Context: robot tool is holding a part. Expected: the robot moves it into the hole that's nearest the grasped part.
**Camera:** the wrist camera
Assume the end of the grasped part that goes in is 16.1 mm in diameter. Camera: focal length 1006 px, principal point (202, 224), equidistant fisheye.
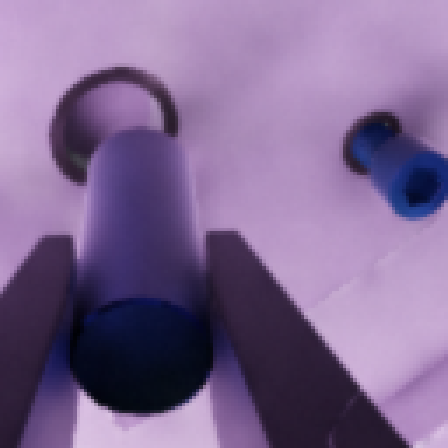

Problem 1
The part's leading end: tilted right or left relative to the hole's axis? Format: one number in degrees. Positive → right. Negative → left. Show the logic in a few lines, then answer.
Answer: Leading end at (140, 174)
30 mm back along its center line: (141, 273)
If it were straight, that would be at (203, 271)
The difference has a component of 59.8 px left
At about 7.63 px/mm, that's 59.8 / 7.63 = 7.8 mm
Its rear end leans asin(7.8 / 30) = 15° that way, so its leading end points right
So: 15

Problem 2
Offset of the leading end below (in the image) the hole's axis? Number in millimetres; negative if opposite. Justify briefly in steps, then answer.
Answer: Leading end at (140, 174), hole at (114, 131)
Gap along the axis ≈ 14.1 mm
Pushed straight in, it lands at (118, 139)
Its miss has a component of 8.4 px down in the image
Scale that way ≈ 5.56 px/mm
Offset = 8.4 / 5.56 = 1.5 mm
So: 1.5

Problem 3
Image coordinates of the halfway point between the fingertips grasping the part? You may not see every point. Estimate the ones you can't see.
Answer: (130, 264)

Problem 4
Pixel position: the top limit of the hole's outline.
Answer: (112, 82)

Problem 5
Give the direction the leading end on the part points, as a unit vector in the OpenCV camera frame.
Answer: [-0.06, -0.46, 0.89]

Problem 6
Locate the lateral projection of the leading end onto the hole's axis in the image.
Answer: (137, 165)

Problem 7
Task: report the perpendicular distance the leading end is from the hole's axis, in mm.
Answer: 1.6 mm
